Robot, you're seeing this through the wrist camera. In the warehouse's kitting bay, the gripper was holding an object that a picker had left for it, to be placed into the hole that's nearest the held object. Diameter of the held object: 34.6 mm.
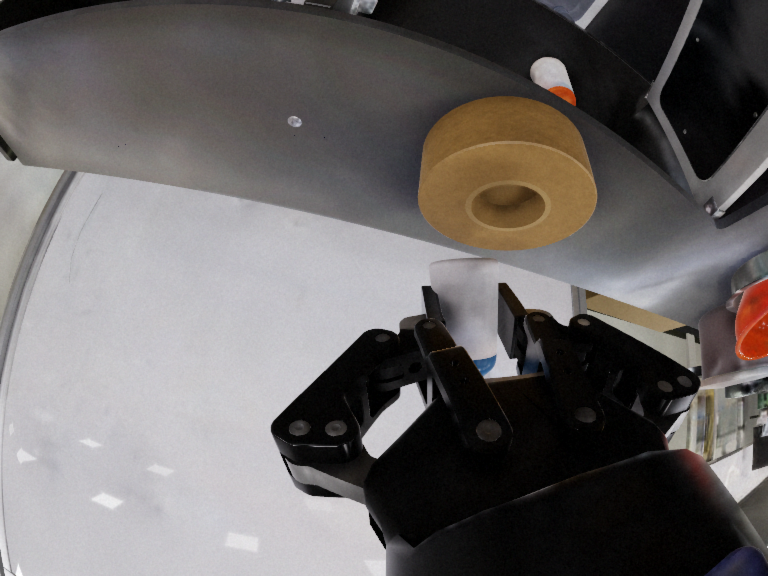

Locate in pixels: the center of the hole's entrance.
x=508, y=208

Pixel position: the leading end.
x=463, y=260

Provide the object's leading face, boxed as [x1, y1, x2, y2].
[428, 257, 497, 264]

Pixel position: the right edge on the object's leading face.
x=497, y=258

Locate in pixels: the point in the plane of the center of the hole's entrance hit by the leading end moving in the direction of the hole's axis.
x=464, y=226

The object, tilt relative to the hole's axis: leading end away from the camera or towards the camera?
towards

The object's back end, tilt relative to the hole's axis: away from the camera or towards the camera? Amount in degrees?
away, 22°

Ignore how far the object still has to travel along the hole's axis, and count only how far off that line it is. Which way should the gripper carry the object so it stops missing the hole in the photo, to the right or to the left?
It should carry it to the right.

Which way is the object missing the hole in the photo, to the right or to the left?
It's missing it to the left.

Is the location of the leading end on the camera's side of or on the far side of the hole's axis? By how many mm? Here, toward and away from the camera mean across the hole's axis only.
far side, 17 mm

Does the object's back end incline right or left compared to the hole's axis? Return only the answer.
right

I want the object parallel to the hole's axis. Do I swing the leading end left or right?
right
